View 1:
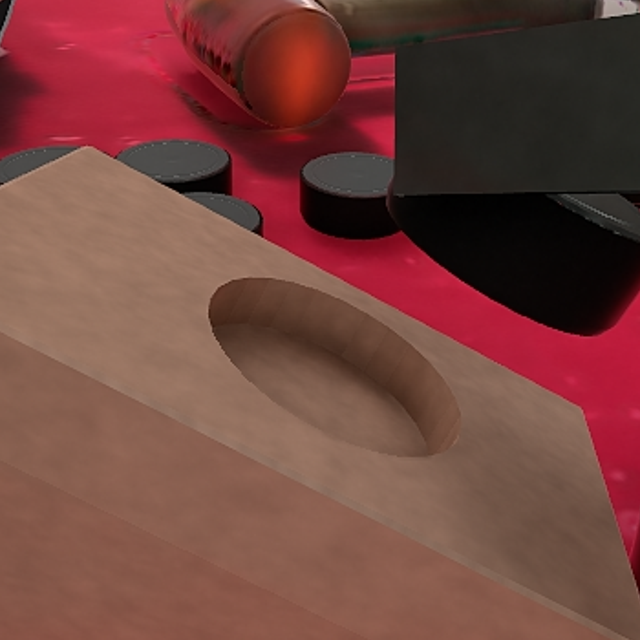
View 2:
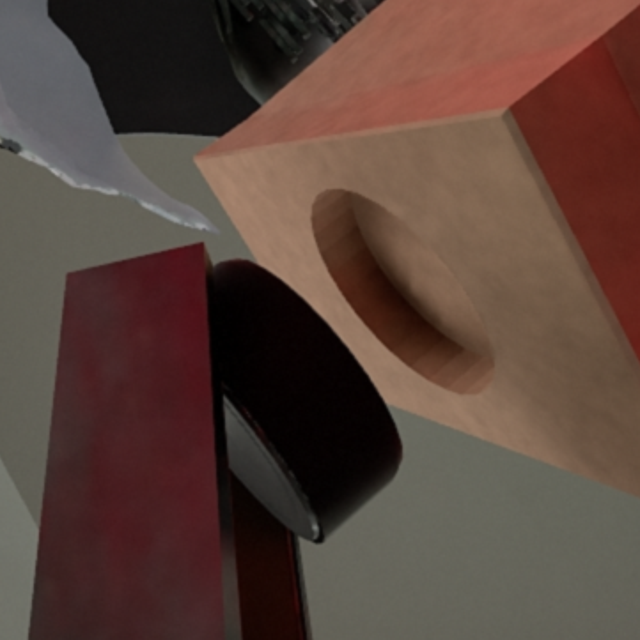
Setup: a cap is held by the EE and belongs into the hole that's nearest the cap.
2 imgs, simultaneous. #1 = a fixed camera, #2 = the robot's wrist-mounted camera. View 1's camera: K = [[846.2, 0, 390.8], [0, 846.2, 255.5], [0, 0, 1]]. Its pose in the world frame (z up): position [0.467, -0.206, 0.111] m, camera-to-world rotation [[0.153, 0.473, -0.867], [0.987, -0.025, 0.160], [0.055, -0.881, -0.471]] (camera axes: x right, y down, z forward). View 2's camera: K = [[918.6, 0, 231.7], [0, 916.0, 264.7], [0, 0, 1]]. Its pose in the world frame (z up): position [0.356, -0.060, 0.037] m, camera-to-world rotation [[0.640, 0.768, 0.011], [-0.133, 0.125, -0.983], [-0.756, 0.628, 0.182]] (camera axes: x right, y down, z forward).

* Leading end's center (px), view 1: [496, 260]
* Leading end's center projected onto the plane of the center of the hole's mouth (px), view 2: [425, 270]
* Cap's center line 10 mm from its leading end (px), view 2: [249, 413]
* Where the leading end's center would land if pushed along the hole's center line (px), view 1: [419, 381]
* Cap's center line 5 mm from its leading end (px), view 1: [516, 228]
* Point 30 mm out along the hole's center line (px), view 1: [453, 163]
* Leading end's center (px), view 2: [309, 364]
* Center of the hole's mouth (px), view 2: [396, 294]
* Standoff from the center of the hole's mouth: 20.6 mm
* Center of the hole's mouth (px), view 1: [339, 358]
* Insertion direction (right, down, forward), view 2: [0.77, -0.58, 0.27]
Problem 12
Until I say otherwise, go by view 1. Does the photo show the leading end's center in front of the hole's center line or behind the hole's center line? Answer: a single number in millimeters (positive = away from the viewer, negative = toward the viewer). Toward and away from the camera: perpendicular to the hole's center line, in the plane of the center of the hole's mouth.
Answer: +7.1
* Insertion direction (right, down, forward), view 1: [-0.48, 0.82, 0.31]
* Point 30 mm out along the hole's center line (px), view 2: [238, 421]
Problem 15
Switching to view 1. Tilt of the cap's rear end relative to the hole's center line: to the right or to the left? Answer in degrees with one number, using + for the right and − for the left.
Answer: 0
